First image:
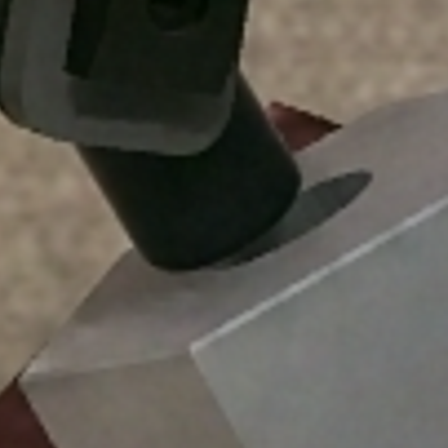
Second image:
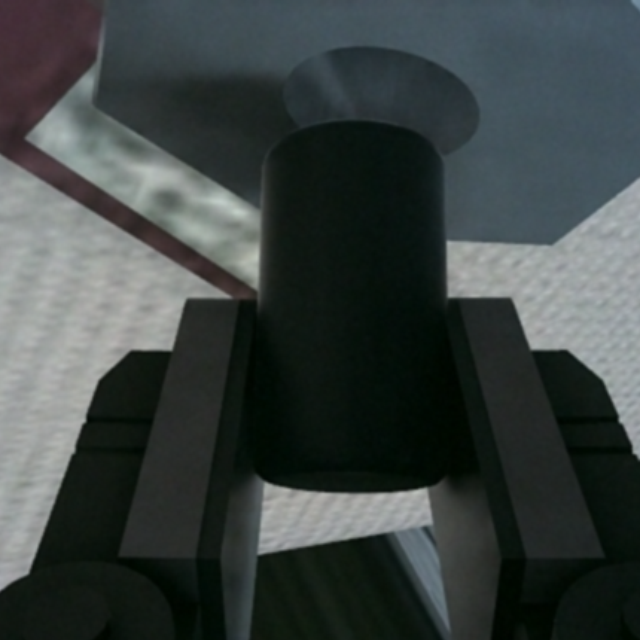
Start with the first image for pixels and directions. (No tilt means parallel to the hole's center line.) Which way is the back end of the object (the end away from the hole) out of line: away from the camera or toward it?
Toward it

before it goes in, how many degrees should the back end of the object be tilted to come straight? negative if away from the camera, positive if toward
-10°

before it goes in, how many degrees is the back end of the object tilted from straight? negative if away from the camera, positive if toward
+10°

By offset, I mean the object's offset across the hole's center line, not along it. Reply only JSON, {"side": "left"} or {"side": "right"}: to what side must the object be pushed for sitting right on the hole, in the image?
{"side": "right"}
